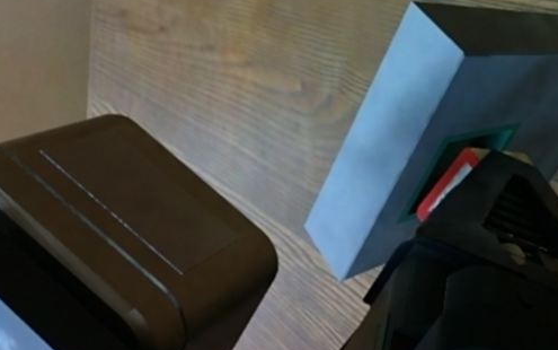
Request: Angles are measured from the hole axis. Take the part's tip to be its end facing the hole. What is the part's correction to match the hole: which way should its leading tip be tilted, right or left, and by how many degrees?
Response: Left, 6 degrees
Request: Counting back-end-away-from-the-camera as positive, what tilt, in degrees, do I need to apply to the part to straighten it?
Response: 6 degrees
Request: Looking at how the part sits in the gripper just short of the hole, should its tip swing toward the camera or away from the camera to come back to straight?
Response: Its tip should swing 6° toward the camera.
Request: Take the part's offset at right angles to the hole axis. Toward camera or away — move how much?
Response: 16.4 mm away from the camera.
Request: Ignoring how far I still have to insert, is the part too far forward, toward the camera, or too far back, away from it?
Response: It's too far forward.
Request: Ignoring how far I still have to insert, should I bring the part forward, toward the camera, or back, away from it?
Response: I should bring it back.
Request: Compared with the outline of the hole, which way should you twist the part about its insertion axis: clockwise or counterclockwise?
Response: Twist it counterclockwise.
